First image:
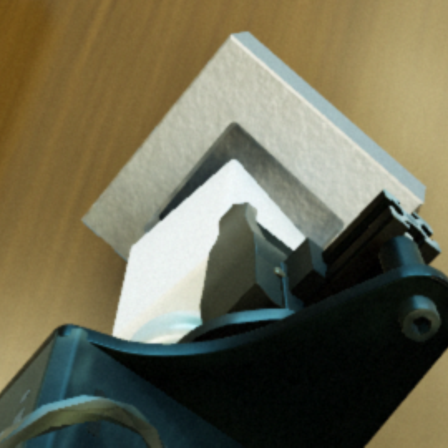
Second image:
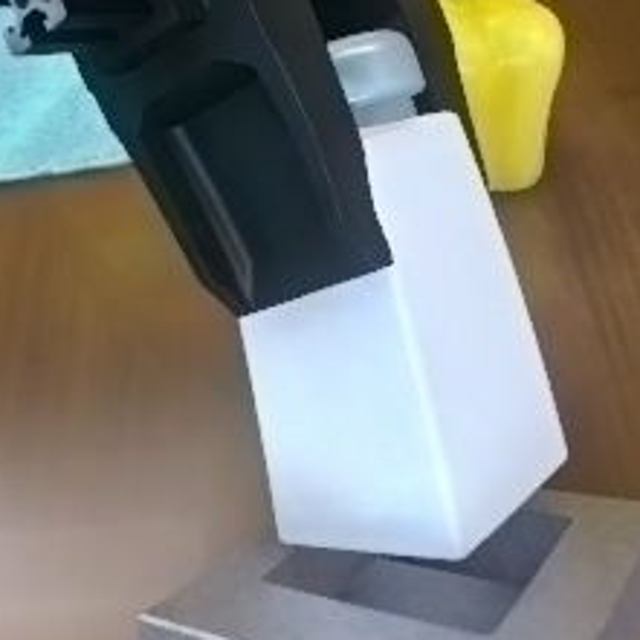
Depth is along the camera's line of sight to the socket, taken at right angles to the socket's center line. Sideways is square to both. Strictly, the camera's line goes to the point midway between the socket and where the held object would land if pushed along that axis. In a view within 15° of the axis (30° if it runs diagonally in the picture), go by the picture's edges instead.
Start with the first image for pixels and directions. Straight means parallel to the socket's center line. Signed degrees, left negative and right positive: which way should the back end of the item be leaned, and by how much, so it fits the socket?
-9°
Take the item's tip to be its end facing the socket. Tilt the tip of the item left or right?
Right
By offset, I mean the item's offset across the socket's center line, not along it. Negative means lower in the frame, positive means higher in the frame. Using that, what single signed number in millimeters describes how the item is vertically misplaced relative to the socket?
-6 mm
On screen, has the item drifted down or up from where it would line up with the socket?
Down
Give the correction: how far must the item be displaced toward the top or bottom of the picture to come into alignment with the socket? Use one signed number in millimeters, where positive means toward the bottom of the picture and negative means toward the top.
-6 mm
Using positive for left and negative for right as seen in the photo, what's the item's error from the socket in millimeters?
+2 mm
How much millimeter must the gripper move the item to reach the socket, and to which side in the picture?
2 mm to the right
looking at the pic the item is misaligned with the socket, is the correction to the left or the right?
to the right
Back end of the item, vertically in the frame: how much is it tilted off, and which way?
5°, down
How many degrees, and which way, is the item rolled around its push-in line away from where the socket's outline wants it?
8° clockwise.
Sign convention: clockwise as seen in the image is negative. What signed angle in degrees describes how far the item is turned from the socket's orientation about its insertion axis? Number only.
-8
